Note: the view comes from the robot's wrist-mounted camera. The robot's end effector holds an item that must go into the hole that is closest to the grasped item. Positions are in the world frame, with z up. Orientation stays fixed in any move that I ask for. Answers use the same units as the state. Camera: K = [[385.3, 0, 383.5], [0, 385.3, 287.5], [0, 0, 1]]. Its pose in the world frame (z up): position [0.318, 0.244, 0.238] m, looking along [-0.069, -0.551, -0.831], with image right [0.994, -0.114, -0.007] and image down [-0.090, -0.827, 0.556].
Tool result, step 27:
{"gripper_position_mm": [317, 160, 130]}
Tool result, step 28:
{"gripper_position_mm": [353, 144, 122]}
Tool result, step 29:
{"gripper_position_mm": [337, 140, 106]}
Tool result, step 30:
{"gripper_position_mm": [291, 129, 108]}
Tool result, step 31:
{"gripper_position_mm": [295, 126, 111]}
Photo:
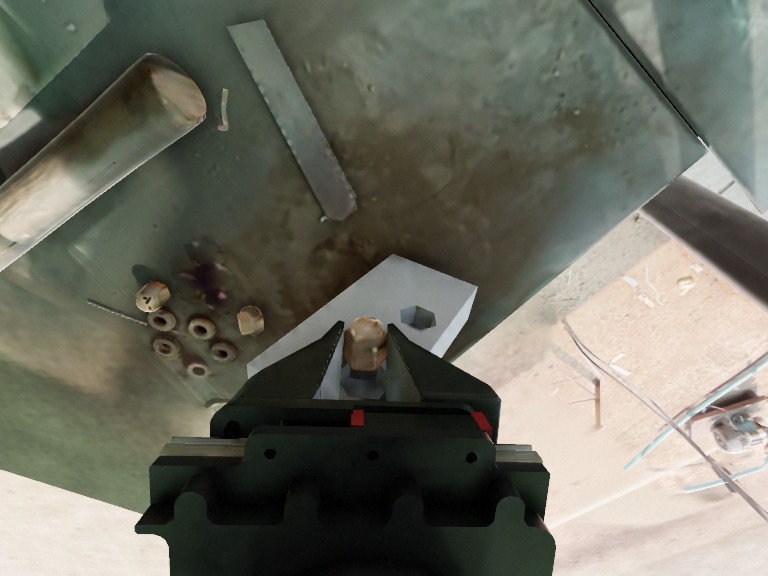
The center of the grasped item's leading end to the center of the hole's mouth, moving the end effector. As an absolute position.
[294, 120, 116]
